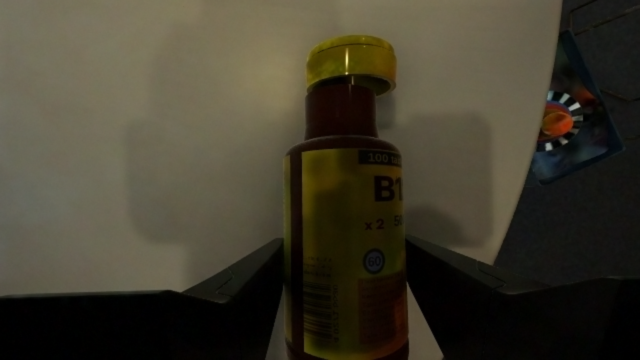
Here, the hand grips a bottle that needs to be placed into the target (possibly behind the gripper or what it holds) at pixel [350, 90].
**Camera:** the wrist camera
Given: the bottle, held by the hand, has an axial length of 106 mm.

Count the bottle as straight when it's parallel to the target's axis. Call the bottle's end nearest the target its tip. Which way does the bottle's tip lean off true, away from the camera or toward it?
Away
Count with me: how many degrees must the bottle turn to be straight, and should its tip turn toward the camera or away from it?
7 degrees, toward the camera.
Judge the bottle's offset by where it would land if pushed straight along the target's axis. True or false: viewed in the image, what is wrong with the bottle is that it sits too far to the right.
False
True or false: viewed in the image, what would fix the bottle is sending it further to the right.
True
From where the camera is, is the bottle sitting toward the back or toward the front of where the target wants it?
front
